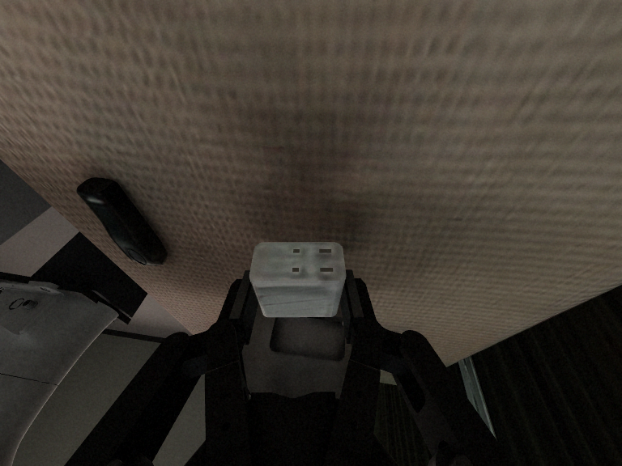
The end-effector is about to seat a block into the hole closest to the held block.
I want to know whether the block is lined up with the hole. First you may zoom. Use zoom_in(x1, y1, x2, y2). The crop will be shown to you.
zoom_in(240, 220, 410, 390)
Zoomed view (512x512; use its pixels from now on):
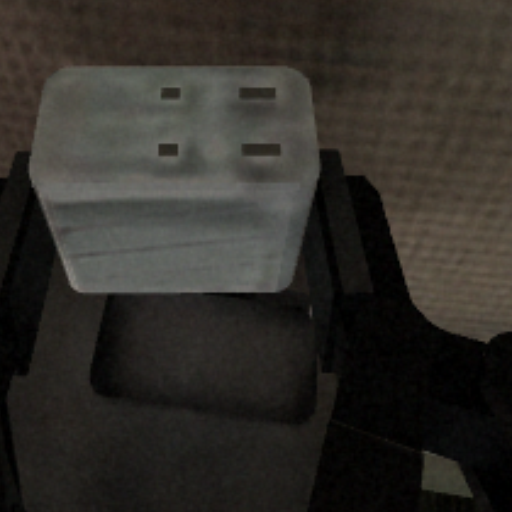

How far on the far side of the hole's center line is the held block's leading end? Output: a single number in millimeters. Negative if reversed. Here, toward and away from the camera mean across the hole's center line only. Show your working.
Leading end at (181, 237), hole at (207, 341)
Gap along the axis ≈ 33.7 mm
Pushed straight in, it lands at (184, 292)
Its miss has a component of 50.3 px to the far side
Scale that way ≈ 3.76 px/mm
Offset = 50.3 / 3.76 = 13.4 mm
Final answer: 13.4

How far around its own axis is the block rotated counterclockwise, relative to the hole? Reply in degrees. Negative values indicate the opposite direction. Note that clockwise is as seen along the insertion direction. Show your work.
Across its leading end, its midline runs from (73, 238) to (290, 237)
Matched to the hole, that would run from (75, 224) to (290, 251)
So it's rolled about 8° counterclockwise
Final answer: 8

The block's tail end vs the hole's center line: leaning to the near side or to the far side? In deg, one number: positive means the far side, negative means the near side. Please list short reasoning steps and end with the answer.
Leading end at (181, 237)
30 mm back along its center line: (178, 174)
If it were straight, that would be at (179, 173)
The difference has a component of 1.4 px to the near side
At about 4.25 px/mm, that's 1.4 / 4.25 = 0.3 mm
Its tail end leans asin(0.3 / 30) = 1° that way, so its leading end points to the far side
Final answer: -1

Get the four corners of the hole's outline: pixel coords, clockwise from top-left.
(113, 266), (319, 294), (315, 428), (84, 394)

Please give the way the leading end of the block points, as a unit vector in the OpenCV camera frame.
[-0.01, 0.65, 0.76]
